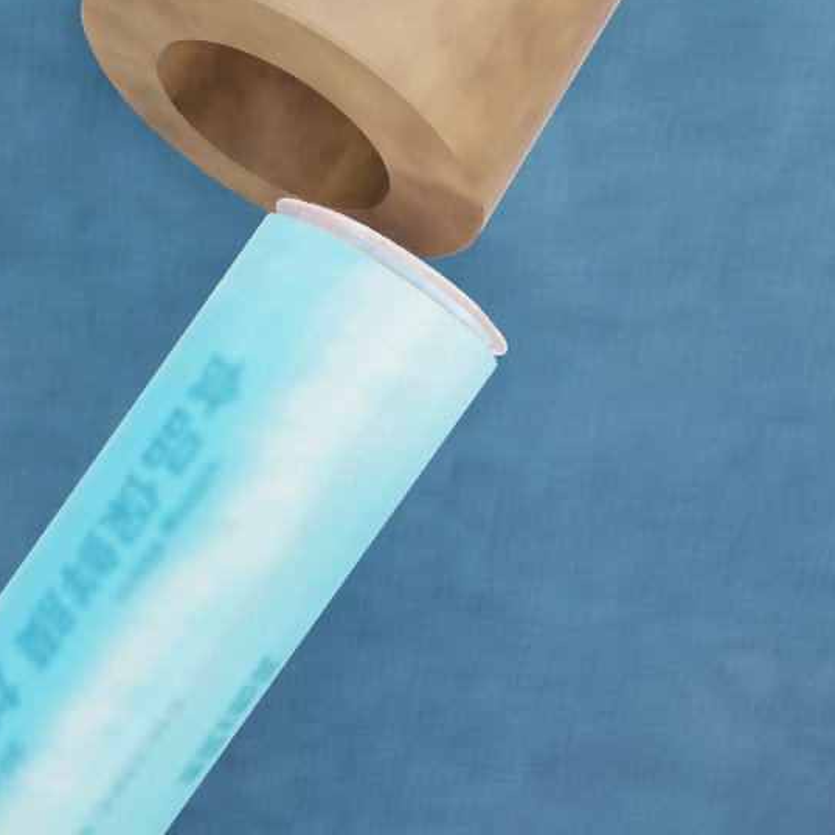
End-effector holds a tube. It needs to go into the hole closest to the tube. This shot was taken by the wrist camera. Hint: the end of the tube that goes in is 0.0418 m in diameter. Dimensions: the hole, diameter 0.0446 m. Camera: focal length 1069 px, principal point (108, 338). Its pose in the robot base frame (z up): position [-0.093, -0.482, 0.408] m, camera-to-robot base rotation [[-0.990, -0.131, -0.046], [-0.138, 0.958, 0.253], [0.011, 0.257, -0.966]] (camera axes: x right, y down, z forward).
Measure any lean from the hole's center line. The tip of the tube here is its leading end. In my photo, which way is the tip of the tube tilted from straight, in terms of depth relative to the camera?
Toward the camera
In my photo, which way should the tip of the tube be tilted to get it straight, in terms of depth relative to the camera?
Away from the camera
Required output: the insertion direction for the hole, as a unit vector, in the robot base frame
[-0.43, -0.83, -0.34]
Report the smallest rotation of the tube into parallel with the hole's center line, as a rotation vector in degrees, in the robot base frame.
[8, -5, 0]
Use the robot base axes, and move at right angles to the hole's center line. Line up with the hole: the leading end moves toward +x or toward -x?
+x
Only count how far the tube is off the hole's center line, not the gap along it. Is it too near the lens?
Yes
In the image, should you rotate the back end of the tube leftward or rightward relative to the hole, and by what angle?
Rightward, 3°
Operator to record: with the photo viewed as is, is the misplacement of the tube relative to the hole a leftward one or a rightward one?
Rightward
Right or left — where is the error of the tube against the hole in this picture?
Right
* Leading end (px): (393, 268)
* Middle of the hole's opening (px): (269, 129)
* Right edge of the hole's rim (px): (385, 199)
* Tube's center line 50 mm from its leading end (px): (208, 530)
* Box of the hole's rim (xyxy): [156, 39, 389, 209]
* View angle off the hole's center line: 68 degrees
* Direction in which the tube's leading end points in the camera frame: [0.58, -0.82, -0.02]
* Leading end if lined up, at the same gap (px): (231, 188)
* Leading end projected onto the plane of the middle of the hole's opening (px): (431, 206)
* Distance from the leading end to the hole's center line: 29.6 mm
